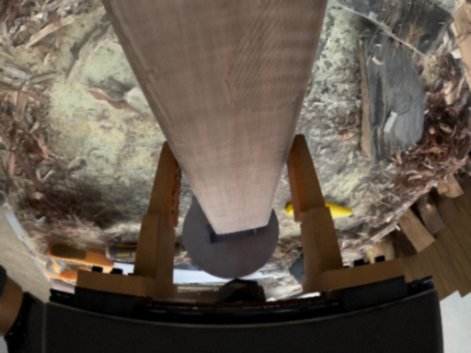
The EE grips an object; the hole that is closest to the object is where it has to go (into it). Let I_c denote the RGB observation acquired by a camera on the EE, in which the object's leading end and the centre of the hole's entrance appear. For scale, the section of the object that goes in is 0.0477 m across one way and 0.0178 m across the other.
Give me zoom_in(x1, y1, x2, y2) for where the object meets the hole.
zoom_in(110, 90, 300, 280)
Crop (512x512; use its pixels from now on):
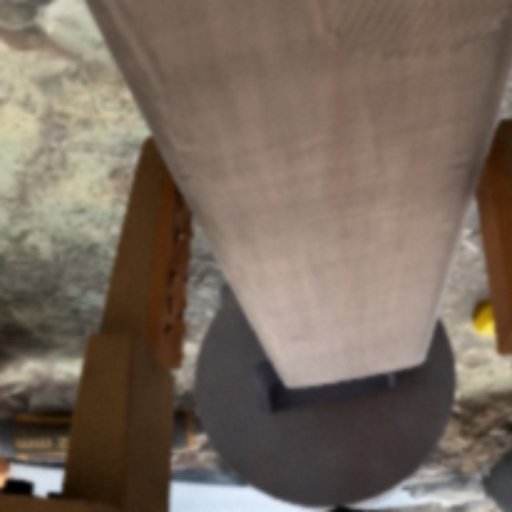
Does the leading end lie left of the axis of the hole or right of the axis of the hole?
right
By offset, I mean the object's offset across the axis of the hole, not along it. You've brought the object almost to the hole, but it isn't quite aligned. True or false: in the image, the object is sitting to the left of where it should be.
False
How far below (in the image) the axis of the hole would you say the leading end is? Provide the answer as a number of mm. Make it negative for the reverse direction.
-3.5
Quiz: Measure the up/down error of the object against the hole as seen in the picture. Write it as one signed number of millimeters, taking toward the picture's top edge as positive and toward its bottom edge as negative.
+3.5 mm
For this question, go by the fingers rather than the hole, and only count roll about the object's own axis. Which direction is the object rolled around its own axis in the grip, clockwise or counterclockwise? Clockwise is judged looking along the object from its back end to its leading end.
counterclockwise
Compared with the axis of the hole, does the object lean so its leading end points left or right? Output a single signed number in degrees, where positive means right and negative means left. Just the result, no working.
-1
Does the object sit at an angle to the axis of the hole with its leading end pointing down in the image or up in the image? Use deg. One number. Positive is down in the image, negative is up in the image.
-1
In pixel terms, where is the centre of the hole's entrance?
[323, 375]
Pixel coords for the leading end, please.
[352, 358]
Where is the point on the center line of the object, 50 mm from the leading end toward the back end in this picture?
[347, 312]
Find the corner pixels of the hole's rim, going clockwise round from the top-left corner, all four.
[251, 362], [385, 335], [397, 387], [259, 415]
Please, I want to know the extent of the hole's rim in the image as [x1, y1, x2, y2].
[251, 335, 397, 415]
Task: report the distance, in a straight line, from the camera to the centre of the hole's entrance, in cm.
23.5 cm
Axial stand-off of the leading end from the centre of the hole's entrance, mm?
Can't tell exactly when looking along the axis: about 5 to 29 mm. A look from the side would settle it.
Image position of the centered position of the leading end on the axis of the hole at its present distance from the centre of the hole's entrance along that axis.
[321, 368]
